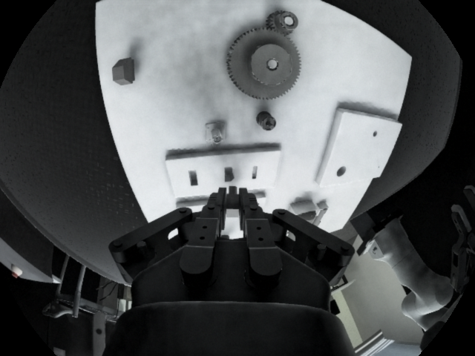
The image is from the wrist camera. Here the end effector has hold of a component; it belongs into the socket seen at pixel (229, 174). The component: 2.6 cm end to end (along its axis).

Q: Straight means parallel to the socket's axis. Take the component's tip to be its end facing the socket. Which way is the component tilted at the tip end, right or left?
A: Right
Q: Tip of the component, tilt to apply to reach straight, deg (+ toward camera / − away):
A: -15°
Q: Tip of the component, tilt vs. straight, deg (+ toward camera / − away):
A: 15°
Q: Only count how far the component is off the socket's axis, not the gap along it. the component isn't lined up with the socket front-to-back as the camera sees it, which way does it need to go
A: forward, toward the camera
